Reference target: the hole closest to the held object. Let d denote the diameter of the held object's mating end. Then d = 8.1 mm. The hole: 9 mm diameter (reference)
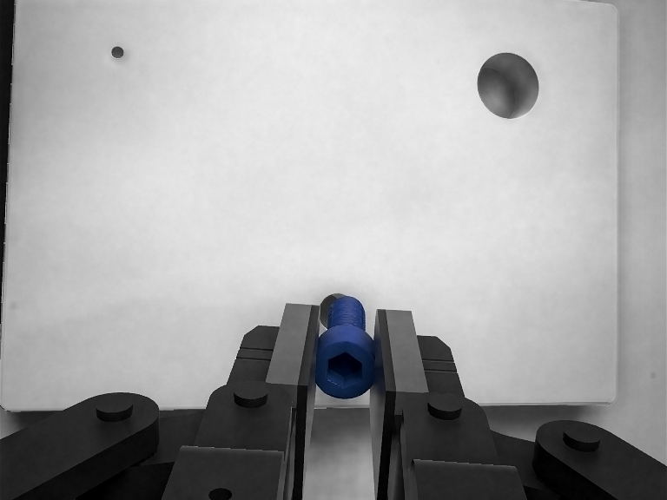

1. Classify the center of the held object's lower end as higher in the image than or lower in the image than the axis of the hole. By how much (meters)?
higher, 0.0003 m
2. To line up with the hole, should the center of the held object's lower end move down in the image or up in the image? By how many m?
down, 0.0003 m
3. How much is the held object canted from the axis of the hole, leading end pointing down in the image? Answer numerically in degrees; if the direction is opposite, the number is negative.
-22
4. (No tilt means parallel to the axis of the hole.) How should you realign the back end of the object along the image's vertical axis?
Tilt it up
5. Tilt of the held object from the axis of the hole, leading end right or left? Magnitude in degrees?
right, 14°
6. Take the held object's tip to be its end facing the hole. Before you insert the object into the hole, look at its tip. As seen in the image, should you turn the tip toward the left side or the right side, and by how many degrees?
The left side, 14 degrees
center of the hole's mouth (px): x=337, y=312
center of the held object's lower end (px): x=347, y=312
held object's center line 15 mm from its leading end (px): x=345, y=341
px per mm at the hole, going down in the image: 4.2
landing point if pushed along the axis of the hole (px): x=337, y=311
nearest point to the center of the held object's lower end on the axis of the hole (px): x=346, y=314
